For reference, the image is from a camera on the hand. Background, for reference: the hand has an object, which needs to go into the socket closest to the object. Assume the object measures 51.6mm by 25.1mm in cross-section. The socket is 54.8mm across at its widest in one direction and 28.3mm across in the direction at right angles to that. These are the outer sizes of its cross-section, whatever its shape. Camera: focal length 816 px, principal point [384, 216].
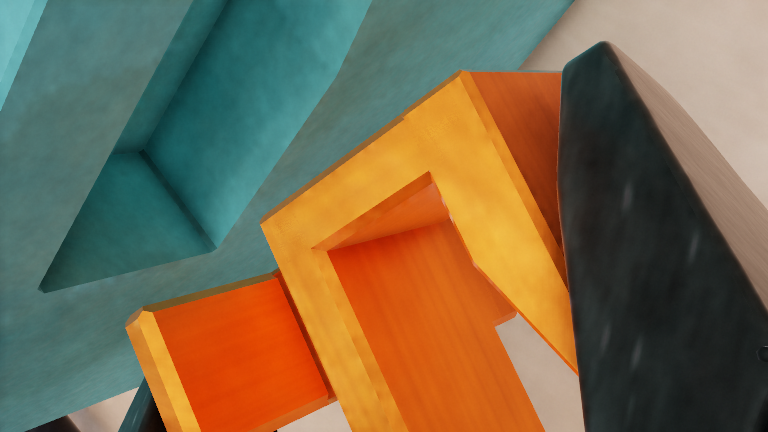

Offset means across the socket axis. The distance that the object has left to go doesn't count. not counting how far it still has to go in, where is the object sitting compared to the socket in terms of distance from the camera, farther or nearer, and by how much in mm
nearer, 1.9 mm
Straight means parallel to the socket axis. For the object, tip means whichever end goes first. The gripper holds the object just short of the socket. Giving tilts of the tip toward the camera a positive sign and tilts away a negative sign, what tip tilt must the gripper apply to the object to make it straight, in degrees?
-8°
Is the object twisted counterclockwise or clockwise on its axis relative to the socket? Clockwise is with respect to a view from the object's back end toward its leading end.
counterclockwise
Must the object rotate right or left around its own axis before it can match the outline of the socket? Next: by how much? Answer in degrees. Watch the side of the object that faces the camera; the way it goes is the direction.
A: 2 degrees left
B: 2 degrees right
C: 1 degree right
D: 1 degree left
B
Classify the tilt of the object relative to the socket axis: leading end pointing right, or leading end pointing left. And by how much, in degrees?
14 degrees right
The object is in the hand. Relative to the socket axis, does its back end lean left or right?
left
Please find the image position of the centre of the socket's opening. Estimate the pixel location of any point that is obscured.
[231, 115]
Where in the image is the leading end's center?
[341, 202]
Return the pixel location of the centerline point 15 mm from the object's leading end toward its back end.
[404, 336]
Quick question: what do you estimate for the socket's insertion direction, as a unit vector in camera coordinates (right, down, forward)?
[-0.61, -0.73, 0.30]
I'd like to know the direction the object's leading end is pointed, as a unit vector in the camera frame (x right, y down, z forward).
[-0.42, -0.89, 0.17]
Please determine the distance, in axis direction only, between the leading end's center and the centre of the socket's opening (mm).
16.9
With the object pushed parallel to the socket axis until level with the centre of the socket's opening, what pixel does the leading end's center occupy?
[249, 90]
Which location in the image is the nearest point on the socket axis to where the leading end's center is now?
[321, 227]
